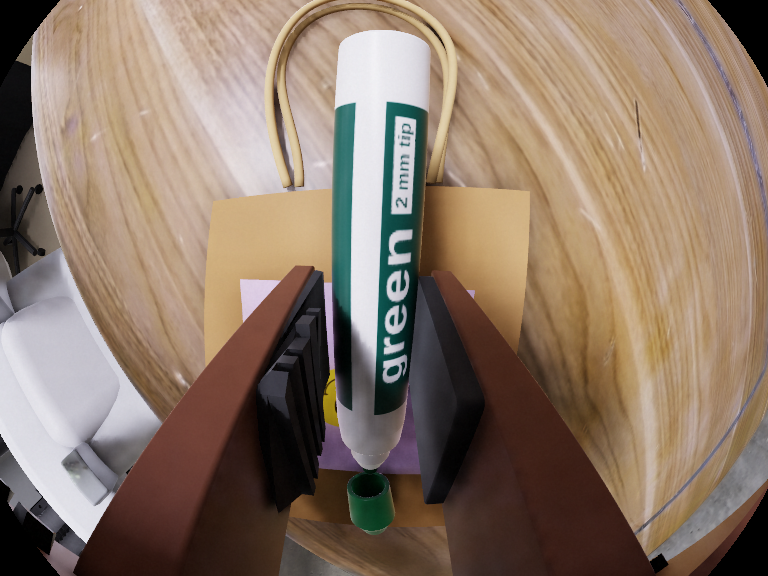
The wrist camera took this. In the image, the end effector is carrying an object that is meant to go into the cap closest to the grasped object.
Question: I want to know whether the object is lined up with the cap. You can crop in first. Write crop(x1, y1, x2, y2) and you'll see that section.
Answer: crop(280, 376, 480, 576)
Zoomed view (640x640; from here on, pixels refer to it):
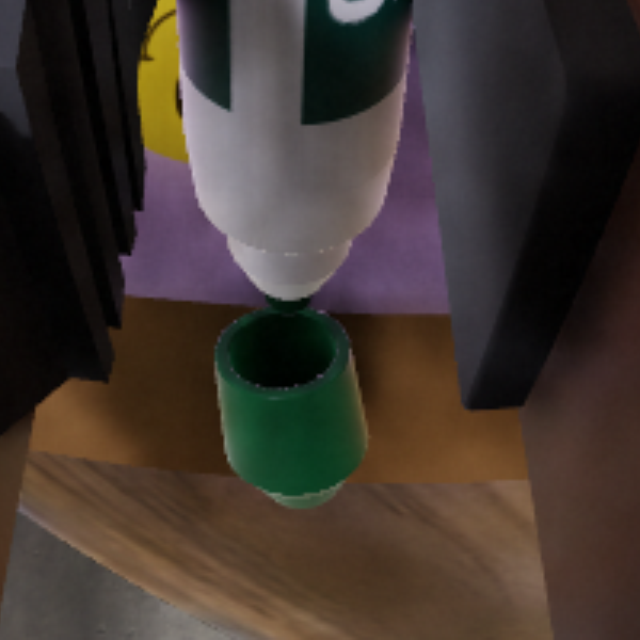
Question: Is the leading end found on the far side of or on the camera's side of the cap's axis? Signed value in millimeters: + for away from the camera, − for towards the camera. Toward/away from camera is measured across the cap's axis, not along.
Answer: -6
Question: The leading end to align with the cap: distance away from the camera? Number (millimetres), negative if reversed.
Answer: 6
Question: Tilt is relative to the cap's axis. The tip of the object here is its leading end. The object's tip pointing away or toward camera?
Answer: away
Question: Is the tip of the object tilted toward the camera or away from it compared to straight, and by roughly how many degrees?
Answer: Away from the camera, 12°
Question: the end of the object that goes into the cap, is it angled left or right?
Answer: left
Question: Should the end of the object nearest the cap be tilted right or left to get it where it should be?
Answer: right
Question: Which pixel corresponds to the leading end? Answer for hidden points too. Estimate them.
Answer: (287, 310)
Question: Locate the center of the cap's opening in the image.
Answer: (281, 348)
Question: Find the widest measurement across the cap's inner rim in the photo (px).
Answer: 108 px
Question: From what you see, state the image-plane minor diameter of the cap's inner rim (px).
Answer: 74 px
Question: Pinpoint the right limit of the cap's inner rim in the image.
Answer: (335, 341)
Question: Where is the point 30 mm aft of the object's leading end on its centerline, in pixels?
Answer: (292, 113)
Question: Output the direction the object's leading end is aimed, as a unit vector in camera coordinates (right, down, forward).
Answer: [-0.04, 0.94, 0.35]
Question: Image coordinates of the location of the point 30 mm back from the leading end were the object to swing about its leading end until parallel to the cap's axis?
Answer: (257, 73)
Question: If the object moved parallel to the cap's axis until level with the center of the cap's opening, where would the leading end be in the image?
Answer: (298, 382)
